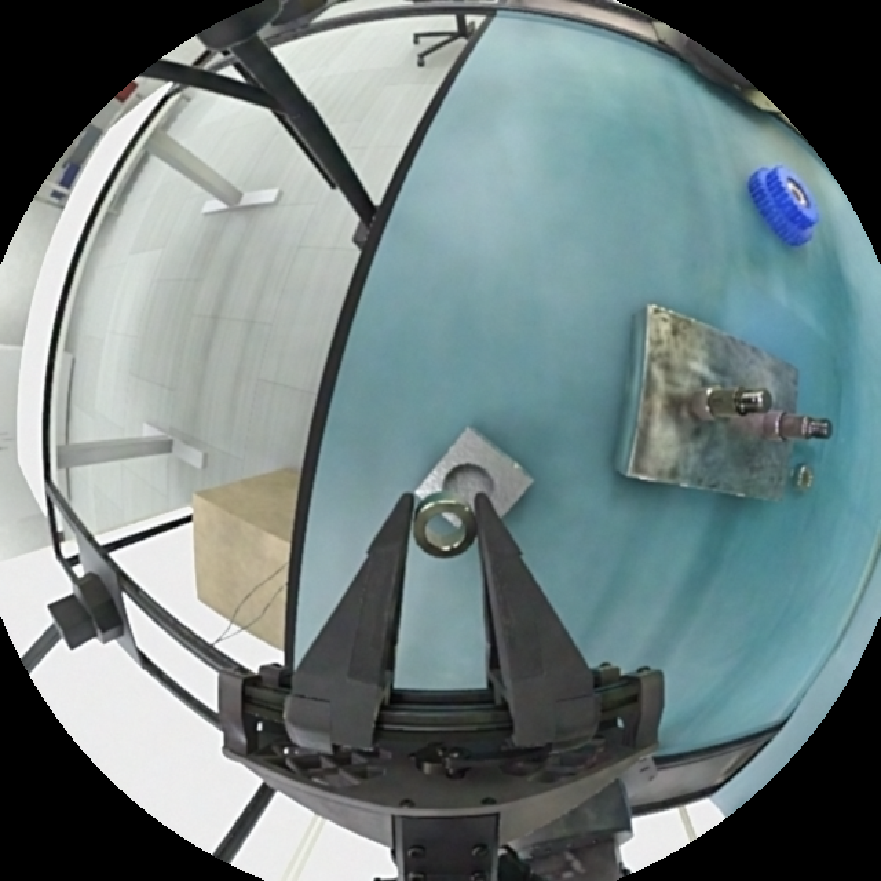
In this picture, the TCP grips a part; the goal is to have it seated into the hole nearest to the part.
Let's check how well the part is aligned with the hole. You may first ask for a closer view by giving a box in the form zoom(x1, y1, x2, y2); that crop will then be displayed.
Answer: zoom(370, 430, 510, 570)
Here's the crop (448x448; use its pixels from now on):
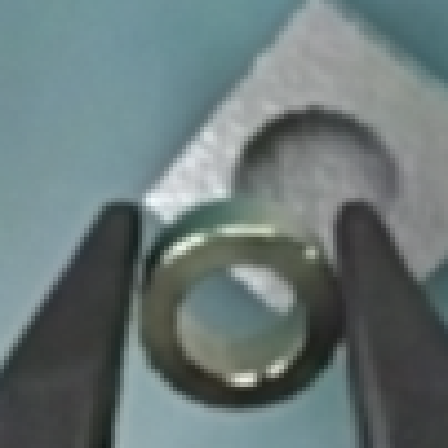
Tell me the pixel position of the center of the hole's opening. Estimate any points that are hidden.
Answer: (314, 190)
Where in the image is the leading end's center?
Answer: (236, 284)
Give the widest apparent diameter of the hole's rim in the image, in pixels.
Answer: 170
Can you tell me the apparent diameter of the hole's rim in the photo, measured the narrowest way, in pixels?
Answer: 163
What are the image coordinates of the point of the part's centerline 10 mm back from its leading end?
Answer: (240, 317)
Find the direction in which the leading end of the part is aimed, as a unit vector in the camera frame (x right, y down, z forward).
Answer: [-0.03, -0.17, 0.98]
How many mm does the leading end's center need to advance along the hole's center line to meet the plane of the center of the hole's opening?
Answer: Unclear when looking along the axis: roughly 32 to 49 mm. A look from the side would settle it.
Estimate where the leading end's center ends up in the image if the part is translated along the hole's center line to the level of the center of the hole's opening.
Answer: (262, 221)
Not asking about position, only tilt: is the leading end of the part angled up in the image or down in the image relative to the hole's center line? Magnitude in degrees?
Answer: 5.8° up
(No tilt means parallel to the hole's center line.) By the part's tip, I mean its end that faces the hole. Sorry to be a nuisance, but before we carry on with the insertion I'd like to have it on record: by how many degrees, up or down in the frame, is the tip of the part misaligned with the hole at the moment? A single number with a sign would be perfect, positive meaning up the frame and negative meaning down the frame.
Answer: +5.8°
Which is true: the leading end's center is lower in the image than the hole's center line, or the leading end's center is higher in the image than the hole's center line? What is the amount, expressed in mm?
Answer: 5.3 mm lower
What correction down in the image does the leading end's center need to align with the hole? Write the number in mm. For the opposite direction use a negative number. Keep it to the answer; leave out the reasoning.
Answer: -5.3
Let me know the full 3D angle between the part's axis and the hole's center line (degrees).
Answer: 11.2
